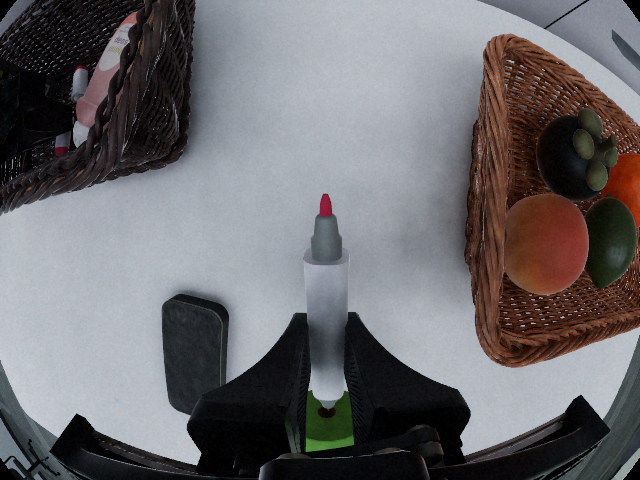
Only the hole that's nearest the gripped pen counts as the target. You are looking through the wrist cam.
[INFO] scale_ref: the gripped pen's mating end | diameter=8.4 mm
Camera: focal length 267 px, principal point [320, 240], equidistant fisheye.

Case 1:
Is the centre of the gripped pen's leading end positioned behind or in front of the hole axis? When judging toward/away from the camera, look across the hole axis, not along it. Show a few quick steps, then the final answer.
Leading end at [328, 410], hole at [326, 411]
Gap along the axis ≈ 5.0 mm
Pushed straight in, it lands at [328, 416]
Its miss has a component of 4.4 px toward the viewer
Scale that way ≈ 1.07 px/mm
Offset = 4.4 / 1.07 = 4.1 mm
Final answer: In front

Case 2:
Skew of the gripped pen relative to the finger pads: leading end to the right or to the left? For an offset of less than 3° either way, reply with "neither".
neither

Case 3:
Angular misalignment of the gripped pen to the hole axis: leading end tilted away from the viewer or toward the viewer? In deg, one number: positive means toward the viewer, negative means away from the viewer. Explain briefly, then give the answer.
If it were straight, the gripped pen would be seen about 47° from end-on
It's seen about 31° from end-on
Its back end leans 47 - 31 = 16° toward the viewer, so its leading end points away from the viewer
Final answer: -16

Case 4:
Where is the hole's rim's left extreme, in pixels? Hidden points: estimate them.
[317, 411]

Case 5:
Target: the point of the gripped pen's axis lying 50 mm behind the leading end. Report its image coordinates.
[327, 355]

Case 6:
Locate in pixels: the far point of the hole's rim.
[326, 406]

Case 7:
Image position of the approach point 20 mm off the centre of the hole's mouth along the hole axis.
[326, 387]

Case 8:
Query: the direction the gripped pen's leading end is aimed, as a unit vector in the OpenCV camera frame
[0.02, 0.93, 0.38]
